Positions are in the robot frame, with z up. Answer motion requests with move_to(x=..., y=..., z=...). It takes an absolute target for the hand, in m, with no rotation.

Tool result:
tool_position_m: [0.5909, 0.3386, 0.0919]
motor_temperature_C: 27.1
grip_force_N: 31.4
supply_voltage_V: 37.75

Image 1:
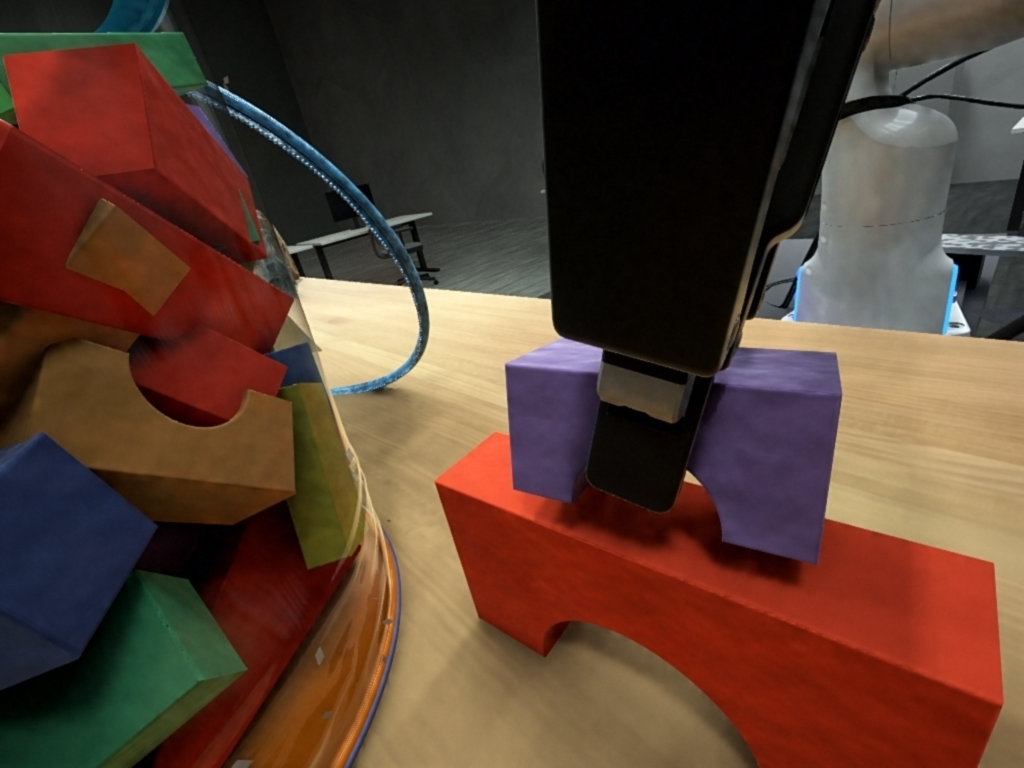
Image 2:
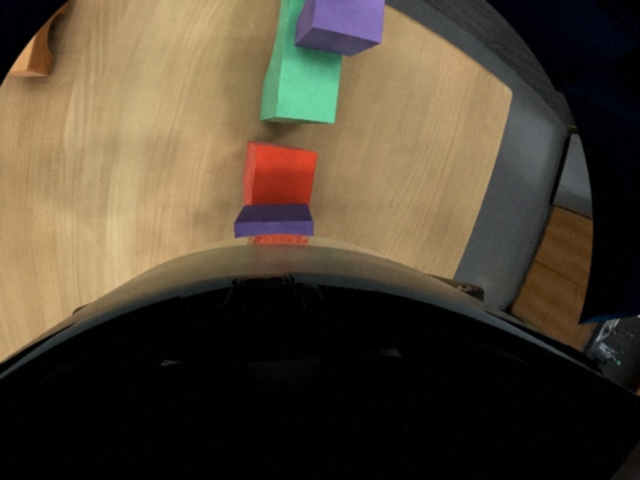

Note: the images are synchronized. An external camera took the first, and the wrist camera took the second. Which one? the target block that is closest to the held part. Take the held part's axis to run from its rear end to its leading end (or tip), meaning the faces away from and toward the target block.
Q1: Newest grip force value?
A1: 31.4 N
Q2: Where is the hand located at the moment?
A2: [0.5909, 0.3386, 0.0919]
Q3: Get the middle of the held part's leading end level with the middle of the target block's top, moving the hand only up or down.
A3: move_to(x=0.5909, y=0.3386, z=0.0815)
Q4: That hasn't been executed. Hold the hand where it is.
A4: move_to(x=0.5909, y=0.3386, z=0.0919)
